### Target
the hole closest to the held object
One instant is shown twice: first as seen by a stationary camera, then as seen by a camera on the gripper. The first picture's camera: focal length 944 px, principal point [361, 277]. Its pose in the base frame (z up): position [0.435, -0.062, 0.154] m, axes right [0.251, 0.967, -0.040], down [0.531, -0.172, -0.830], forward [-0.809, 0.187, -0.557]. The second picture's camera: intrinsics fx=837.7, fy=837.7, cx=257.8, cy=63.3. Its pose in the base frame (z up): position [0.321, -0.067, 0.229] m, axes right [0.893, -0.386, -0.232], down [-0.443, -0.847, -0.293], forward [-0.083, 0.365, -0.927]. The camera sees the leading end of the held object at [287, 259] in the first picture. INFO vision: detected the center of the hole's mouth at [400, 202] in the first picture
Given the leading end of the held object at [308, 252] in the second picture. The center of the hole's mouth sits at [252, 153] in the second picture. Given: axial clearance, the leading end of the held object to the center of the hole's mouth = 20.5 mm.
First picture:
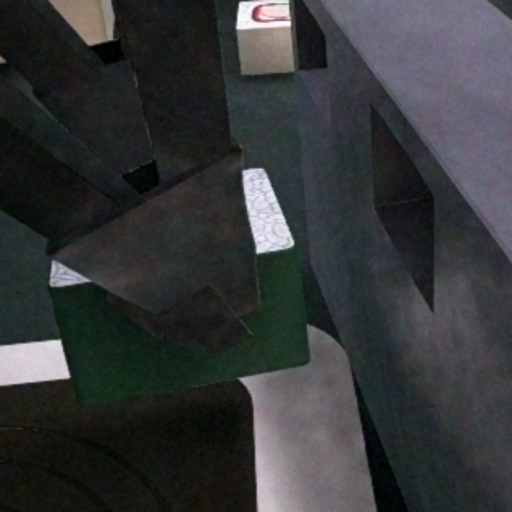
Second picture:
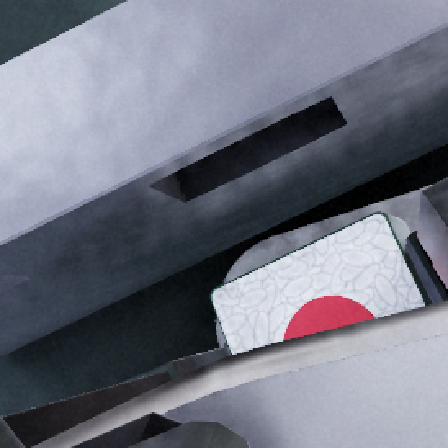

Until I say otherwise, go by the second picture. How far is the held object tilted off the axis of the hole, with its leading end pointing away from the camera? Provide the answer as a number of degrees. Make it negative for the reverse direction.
-1

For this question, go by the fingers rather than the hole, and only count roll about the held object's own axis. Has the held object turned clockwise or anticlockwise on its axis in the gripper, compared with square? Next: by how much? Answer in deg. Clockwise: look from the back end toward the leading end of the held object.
anticlockwise, 5 degrees

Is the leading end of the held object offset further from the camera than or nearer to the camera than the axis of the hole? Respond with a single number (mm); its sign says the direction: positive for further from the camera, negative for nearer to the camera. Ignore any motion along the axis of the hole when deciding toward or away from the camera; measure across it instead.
6.4

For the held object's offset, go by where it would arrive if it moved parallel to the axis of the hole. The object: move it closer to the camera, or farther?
Closer

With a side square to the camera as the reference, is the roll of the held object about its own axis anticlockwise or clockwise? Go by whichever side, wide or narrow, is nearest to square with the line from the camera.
anticlockwise

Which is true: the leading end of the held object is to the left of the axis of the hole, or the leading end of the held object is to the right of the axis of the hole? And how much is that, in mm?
right, 2.2 mm

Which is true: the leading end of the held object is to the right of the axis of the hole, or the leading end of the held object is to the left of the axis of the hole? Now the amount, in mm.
right, 2.2 mm

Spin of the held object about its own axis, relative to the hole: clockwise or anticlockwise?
anticlockwise

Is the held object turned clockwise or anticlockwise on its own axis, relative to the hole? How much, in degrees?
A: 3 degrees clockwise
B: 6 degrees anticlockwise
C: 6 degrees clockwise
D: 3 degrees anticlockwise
B
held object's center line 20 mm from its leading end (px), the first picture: [169, 279]
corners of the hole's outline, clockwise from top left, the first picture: [369, 98], [434, 193], [433, 317], [373, 209]
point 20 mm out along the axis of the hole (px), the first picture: [285, 221]
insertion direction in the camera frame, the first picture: [0.97, -0.17, 0.19]
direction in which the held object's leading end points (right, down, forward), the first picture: [0.97, -0.17, 0.17]
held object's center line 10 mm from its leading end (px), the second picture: [329, 302]
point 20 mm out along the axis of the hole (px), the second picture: [294, 249]
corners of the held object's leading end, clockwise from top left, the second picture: [206, 291], [382, 207], [403, 216], [245, 290]
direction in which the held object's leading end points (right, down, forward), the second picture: [-0.37, -0.86, 0.36]
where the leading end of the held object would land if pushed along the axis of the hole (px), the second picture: [266, 157]
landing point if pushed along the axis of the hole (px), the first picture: [402, 239]
